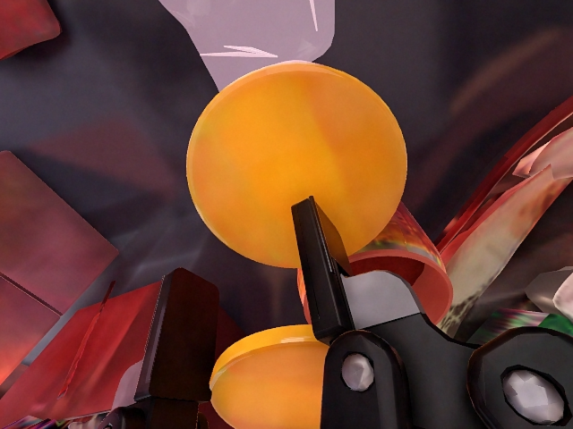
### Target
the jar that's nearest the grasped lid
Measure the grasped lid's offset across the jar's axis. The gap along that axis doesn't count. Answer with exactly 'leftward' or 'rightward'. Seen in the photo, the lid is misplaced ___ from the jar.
leftward
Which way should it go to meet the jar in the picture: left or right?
Right
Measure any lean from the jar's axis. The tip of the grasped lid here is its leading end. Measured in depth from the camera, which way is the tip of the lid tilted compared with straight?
Away from the camera
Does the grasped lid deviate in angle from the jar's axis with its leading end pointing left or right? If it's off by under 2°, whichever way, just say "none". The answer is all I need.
none
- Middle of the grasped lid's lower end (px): (313, 391)
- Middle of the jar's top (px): (375, 307)
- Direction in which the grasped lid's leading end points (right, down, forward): [0.06, -0.48, 0.87]
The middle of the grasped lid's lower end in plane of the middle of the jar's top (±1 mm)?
No
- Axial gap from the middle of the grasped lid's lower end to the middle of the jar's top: 31.7 mm
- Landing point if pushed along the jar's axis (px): (309, 308)
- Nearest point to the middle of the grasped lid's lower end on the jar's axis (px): (403, 392)
